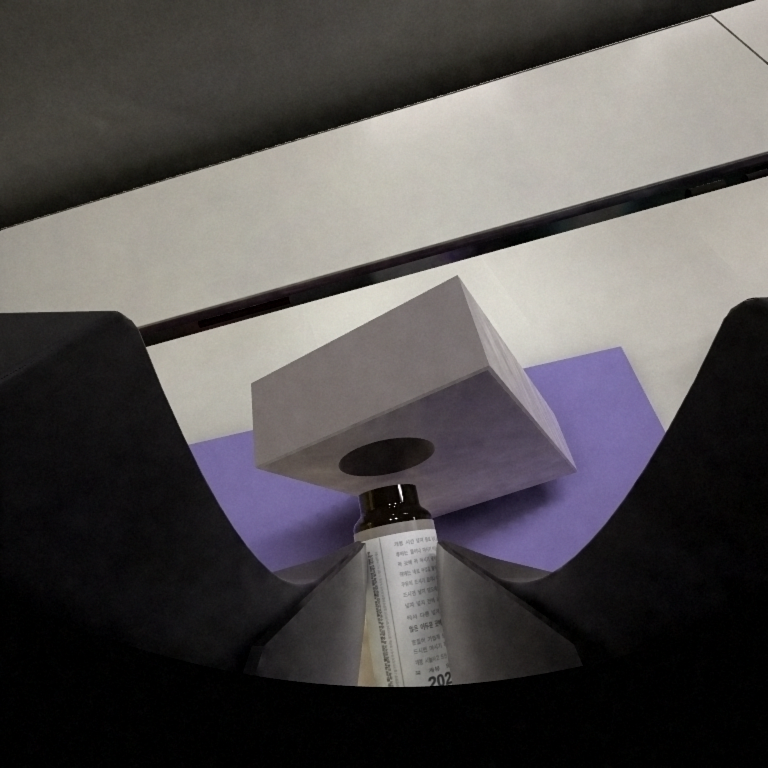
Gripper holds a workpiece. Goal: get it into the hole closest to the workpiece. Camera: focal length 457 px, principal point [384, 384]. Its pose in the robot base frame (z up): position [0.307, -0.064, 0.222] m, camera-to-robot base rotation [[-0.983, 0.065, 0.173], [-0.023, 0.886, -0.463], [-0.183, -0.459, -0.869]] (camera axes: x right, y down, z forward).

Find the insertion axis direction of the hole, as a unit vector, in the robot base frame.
[0.21, -0.98, 0.00]
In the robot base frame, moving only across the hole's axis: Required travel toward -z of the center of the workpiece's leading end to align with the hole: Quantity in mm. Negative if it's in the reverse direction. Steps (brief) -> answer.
Move to the right ≈ 1.9 mm, along [-0.97, -0.21, -0.12]
Move away from the viewer ≈ -11.5 mm, along [0.12, 0.02, -0.99]
z: 1.9 × -0.12 + -11.5 × -0.99 = 11.2 mm
=> -11.2
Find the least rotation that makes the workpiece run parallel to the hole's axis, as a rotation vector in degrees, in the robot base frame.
[6, 1, 1]
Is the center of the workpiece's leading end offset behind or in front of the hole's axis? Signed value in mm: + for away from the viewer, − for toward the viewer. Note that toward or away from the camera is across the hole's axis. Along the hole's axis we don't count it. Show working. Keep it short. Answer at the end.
Leading end at [387, 491], hole at [387, 458]
Gap along the axis ≈ 6.5 mm
Pushed straight in, it lands at [383, 472]
Its miss has a component of 12.6 px away from the viewer
Scale that way ≈ 1.1 px/mm
Offset = 12.6 / 1.1 = 11.5 mm
=> 11.5
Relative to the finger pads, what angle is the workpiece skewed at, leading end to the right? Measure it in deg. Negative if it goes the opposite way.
-10
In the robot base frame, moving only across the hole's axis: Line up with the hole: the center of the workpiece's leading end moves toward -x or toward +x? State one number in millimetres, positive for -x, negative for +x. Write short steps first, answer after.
Move to the right ≈ 1.9 mm, along [-0.97, -0.21, -0.12]
Move away from the viewer ≈ -11.5 mm, along [0.12, 0.02, -0.99]
x: 1.9 × -0.97 + -11.5 × 0.12 = -3.2 mm
=> 3.2
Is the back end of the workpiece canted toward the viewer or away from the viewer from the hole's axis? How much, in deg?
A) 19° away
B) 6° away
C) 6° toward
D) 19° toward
B
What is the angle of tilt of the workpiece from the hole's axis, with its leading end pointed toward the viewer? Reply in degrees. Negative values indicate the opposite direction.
6
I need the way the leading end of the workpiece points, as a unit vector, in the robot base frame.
[0.18, -0.98, 0.10]
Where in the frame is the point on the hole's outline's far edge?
[389, 473]
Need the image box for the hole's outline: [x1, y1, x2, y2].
[338, 437, 434, 476]
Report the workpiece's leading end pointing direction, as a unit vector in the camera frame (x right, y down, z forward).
[-0.18, -0.90, 0.40]
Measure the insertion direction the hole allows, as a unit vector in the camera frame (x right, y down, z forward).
[-0.18, -0.85, 0.49]
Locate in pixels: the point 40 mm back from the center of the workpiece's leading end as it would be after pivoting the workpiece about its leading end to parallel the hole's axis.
[414, 637]
